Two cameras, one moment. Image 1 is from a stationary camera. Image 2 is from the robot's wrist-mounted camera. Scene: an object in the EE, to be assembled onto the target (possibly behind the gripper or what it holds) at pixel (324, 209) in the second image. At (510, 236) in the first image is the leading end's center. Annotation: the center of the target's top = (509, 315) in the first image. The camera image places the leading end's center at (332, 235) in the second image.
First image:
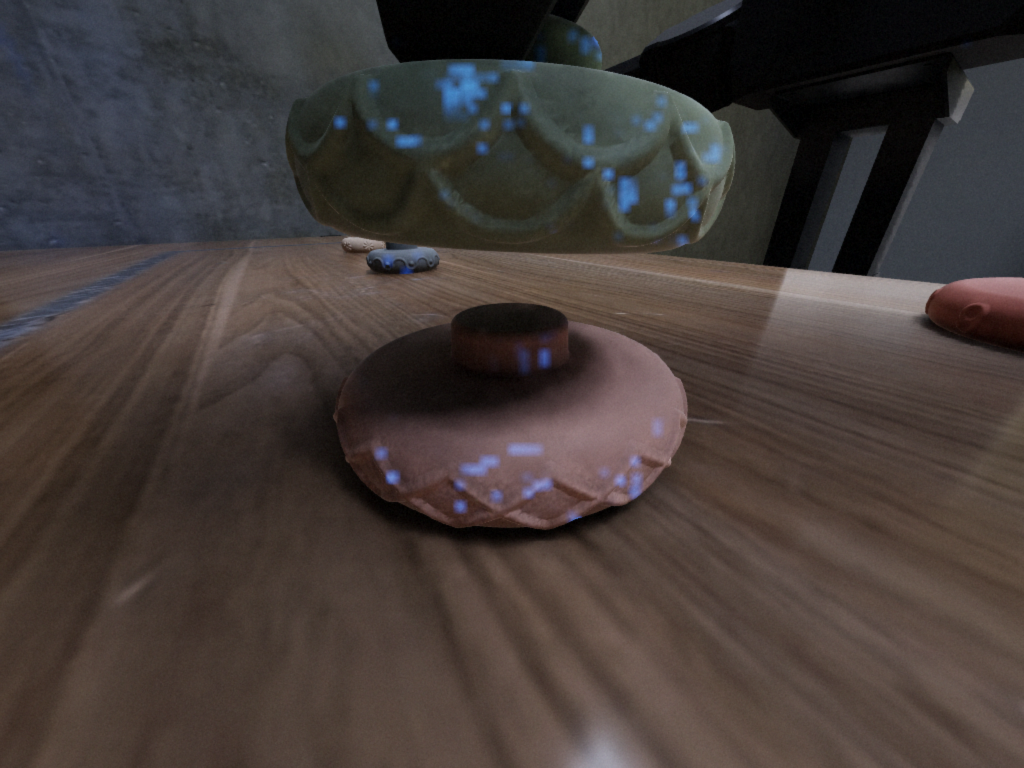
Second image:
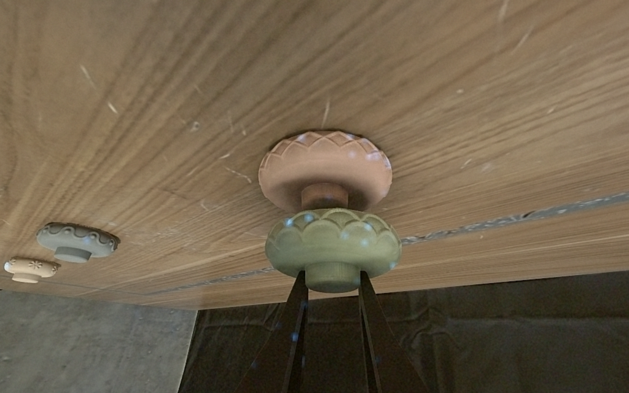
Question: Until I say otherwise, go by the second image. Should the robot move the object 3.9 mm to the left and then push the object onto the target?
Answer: No. Tilt the object's tail end 3.3° away from the viewer, pivoting on its leading end. Then make that move, and guide it straight on.
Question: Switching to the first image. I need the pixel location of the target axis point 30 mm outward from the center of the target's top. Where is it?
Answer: (506, 150)
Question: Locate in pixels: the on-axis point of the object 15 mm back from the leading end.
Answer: (514, 139)
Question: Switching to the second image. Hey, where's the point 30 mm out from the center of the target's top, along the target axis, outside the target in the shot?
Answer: (324, 262)
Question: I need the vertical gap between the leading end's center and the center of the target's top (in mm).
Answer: 16.1
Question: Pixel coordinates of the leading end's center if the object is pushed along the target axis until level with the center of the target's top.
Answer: (331, 208)
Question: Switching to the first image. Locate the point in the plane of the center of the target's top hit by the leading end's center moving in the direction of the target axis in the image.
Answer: (511, 320)
